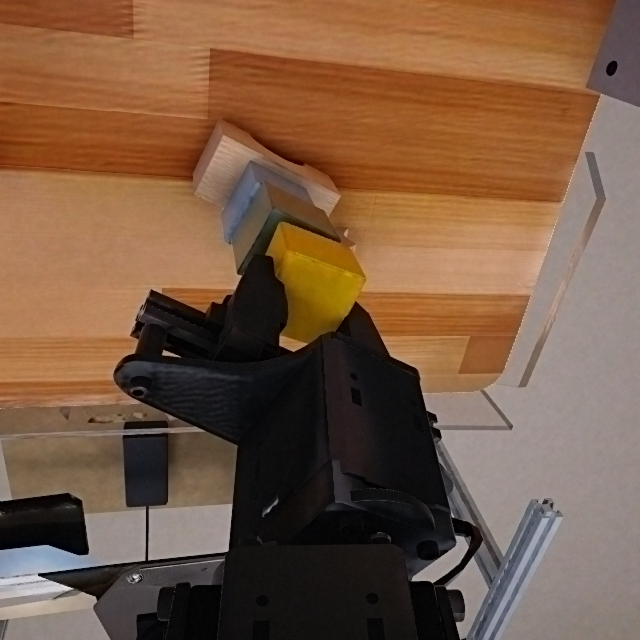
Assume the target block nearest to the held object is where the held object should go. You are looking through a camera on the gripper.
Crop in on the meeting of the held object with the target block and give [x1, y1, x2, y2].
[150, 90, 400, 340]
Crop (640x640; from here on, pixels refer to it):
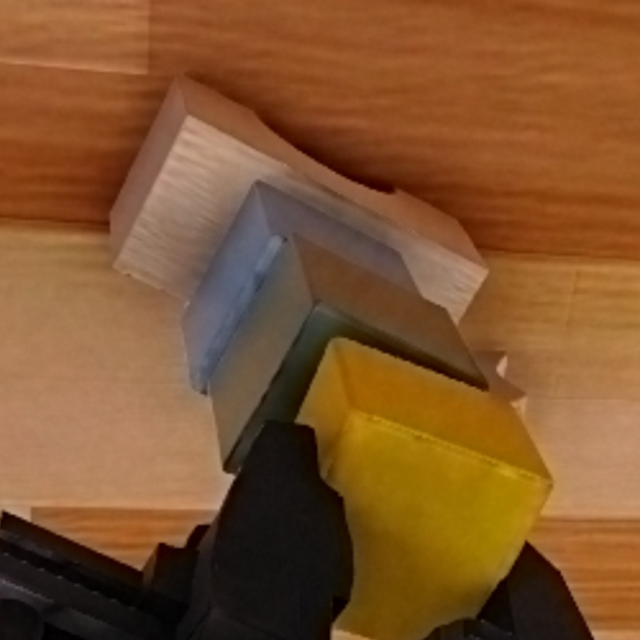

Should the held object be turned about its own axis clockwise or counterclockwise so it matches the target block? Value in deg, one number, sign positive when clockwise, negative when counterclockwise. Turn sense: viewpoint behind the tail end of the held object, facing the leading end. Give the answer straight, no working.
6

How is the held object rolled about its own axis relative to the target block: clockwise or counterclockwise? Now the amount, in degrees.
counterclockwise, 6°

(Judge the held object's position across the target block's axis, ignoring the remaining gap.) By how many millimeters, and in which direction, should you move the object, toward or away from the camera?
3.1 mm toward the camera

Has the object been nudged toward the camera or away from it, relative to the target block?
Away from it

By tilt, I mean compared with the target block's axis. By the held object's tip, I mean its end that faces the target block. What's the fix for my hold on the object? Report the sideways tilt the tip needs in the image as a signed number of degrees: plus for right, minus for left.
-2°

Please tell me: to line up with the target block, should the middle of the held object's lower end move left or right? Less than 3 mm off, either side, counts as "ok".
ok

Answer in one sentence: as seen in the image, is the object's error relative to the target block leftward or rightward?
Its error is rightward.

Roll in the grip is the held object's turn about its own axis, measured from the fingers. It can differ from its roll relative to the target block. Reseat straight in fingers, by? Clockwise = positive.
+7°

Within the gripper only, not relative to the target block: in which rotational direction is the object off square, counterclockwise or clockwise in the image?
Counterclockwise

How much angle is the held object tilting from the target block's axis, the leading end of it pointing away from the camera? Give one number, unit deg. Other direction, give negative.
5

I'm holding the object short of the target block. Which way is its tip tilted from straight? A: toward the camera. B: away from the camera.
B
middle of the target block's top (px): (357, 428)
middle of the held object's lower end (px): (383, 455)
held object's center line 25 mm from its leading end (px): (406, 533)
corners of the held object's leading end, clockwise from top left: (332, 330), (513, 400), (429, 569), (254, 510)
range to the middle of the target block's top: 22.0 cm
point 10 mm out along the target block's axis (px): (368, 460)
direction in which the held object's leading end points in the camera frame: [-0.15, -0.48, 0.86]
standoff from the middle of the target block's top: 4.5 mm
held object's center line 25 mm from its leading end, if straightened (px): (416, 543)
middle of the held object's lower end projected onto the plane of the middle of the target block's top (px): (377, 441)
